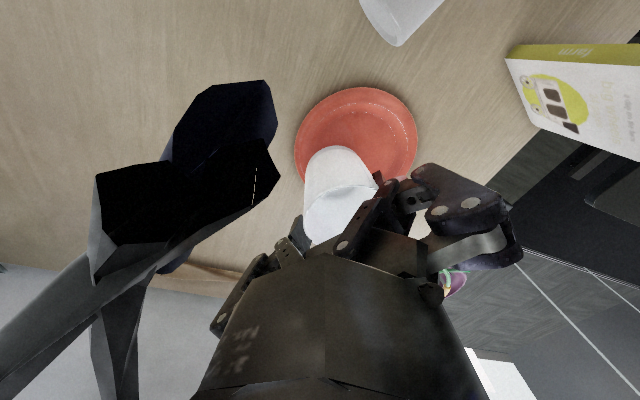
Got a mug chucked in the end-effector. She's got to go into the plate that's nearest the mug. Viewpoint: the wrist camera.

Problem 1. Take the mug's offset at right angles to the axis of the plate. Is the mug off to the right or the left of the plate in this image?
The left
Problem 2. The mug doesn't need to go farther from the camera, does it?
No, it doesn't.
